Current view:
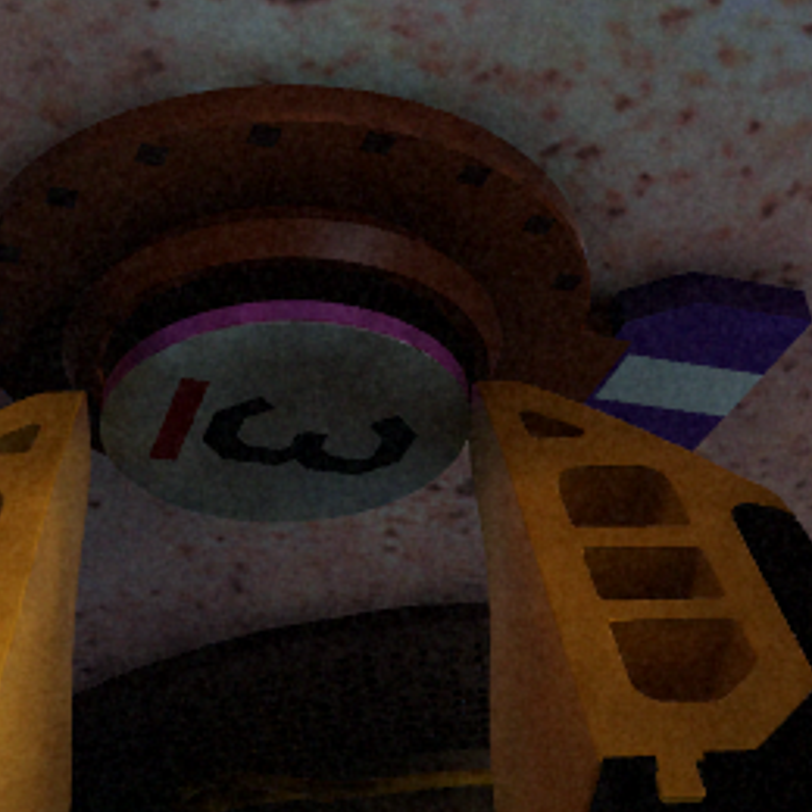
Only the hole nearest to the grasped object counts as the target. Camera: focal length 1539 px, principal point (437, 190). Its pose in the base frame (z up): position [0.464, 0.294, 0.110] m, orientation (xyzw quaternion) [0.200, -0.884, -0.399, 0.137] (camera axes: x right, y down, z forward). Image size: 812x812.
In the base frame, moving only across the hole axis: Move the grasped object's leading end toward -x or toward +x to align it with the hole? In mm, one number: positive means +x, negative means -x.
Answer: -1
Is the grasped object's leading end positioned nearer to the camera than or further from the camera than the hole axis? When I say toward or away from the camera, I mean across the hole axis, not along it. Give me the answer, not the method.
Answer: nearer
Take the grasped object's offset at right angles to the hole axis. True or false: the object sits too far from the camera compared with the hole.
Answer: False
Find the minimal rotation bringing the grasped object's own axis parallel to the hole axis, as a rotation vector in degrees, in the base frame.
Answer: [0, -1, 0]
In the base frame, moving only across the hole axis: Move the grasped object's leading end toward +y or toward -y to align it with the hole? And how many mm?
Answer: +y, 3 mm
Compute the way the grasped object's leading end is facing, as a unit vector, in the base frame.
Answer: [-0.01, 0.00, -1.00]
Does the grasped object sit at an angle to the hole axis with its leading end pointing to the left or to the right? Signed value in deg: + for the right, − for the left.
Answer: 1
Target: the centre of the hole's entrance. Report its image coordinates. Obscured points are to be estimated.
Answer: (285, 383)
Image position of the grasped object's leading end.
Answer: (287, 406)
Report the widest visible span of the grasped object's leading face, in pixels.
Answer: 366 px
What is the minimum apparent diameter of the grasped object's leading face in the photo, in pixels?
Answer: 200 px
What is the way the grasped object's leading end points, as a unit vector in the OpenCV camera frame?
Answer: [-0.07, -0.76, 0.65]
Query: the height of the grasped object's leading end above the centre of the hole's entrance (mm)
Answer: 5 mm
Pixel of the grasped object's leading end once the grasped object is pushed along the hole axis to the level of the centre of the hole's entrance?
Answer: (286, 369)
